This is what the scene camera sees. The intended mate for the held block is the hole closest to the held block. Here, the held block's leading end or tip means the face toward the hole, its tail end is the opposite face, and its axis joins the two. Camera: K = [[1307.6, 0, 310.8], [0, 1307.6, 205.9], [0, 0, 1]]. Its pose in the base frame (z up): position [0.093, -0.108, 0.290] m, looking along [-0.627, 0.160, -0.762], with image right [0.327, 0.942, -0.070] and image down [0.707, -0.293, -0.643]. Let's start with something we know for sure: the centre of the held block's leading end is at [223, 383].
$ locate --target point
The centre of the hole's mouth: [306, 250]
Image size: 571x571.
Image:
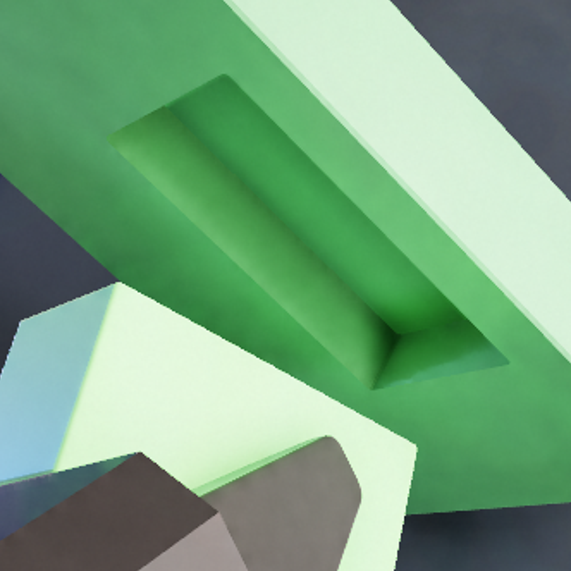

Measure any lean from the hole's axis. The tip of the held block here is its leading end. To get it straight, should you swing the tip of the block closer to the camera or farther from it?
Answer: farther

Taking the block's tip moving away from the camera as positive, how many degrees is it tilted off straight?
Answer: -4°

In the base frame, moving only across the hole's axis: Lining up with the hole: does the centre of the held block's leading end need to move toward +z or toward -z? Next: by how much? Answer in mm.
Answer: 11.6 mm +z

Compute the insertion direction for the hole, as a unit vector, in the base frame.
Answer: [-0.72, 0.70, 0.00]

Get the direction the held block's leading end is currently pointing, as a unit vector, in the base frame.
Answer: [-0.83, 0.53, 0.15]

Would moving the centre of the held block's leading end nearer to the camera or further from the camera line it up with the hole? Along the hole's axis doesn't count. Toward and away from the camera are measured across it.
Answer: Nearer

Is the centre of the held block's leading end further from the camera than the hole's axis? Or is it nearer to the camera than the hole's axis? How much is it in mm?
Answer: 12.8 mm further

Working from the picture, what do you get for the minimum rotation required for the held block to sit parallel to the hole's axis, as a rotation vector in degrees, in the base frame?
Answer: [-6, -6, -11]

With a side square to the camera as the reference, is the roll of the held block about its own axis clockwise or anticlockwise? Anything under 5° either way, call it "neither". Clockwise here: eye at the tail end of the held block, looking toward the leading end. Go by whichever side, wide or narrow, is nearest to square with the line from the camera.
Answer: Clockwise

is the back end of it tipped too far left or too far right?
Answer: right

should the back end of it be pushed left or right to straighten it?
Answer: left

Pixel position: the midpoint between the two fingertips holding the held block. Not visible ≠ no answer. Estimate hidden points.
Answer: [272, 484]

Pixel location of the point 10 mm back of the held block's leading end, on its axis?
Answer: [207, 442]

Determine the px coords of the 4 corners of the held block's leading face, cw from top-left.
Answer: [19, 318], [118, 279], [419, 445], [306, 465]

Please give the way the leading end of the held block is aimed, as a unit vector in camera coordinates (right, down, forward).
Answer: [0.22, -0.84, 0.49]

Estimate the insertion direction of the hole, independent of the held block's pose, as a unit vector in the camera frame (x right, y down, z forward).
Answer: [0.42, -0.71, 0.56]

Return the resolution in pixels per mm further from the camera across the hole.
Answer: 3.4

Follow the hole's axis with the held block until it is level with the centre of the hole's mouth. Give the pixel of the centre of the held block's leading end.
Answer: [282, 283]
